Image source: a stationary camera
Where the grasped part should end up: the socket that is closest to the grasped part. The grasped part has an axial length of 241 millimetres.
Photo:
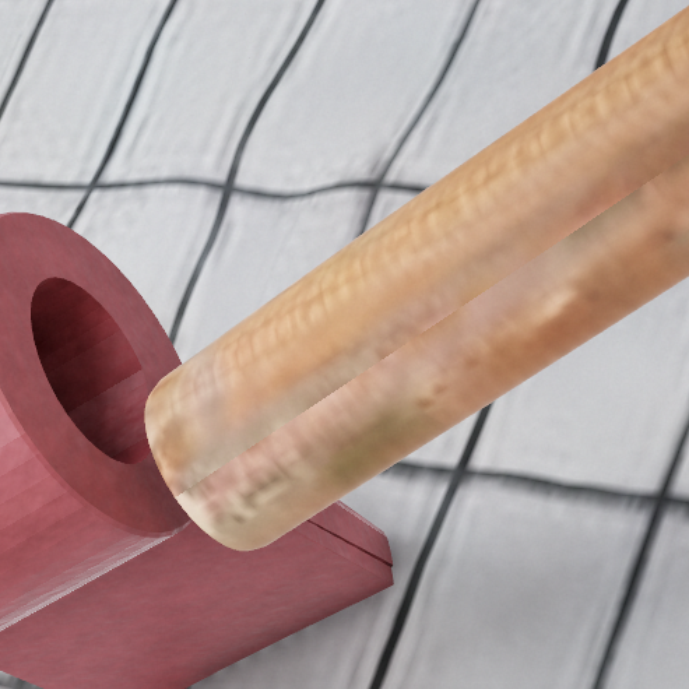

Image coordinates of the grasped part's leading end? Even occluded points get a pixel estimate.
(202, 470)
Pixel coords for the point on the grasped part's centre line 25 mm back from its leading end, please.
(344, 374)
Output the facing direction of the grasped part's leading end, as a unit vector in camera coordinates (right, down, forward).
[-0.73, 0.53, 0.43]
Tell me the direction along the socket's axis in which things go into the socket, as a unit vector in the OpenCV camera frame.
[-0.77, 0.47, 0.43]
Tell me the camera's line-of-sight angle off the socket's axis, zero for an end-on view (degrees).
61
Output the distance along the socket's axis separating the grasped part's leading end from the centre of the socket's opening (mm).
8.3
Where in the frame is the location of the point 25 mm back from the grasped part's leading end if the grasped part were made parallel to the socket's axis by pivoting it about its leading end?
(352, 386)
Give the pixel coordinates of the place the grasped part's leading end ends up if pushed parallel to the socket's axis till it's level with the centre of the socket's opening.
(153, 497)
